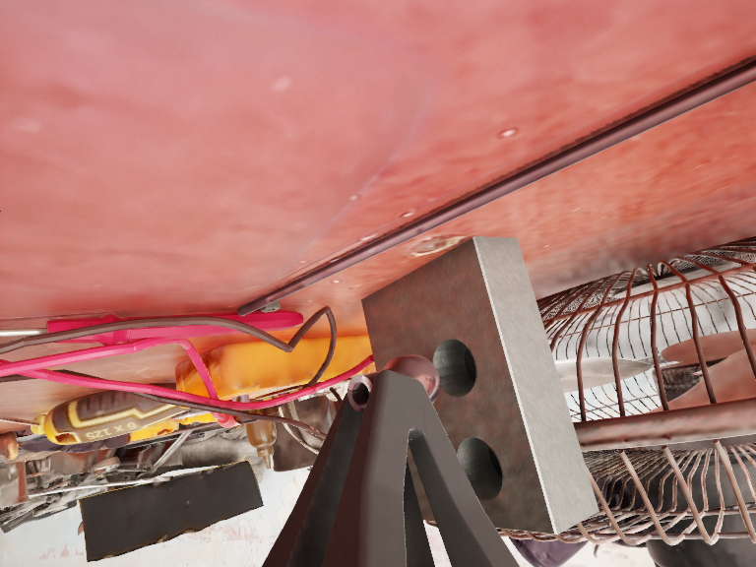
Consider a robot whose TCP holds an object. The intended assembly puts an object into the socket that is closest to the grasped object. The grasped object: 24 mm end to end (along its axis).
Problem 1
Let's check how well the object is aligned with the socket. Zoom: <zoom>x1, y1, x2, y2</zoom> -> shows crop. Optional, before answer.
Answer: <zoom>320, 290, 510, 480</zoom>
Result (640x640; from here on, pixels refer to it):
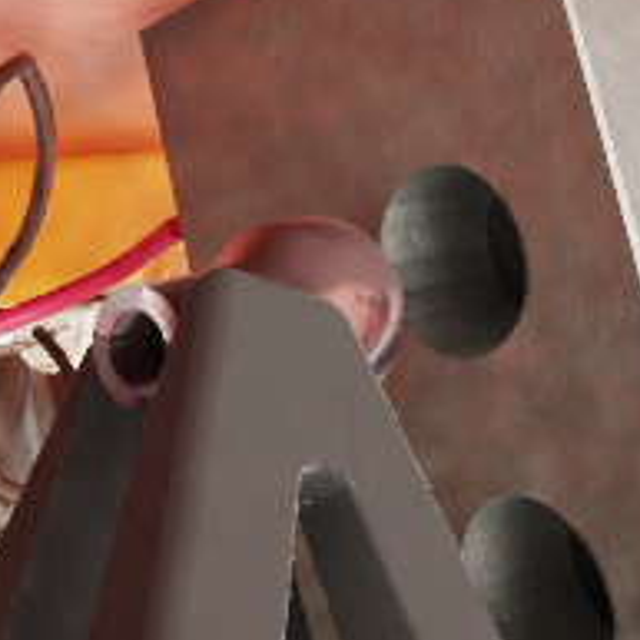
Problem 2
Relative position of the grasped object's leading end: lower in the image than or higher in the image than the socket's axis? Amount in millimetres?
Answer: 1.9 mm lower
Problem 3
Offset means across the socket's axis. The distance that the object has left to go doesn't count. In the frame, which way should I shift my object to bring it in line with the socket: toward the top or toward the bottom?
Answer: top
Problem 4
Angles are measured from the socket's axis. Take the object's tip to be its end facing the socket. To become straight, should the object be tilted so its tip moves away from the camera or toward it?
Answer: It should be tilted so its tip moves toward the camera.
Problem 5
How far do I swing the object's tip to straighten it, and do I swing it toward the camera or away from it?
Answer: 11°, toward the camera
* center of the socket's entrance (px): [449, 262]
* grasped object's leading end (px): [340, 305]
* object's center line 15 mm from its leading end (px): [223, 330]
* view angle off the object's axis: 40 degrees
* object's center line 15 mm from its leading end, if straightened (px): [201, 333]
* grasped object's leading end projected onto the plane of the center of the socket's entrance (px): [452, 282]
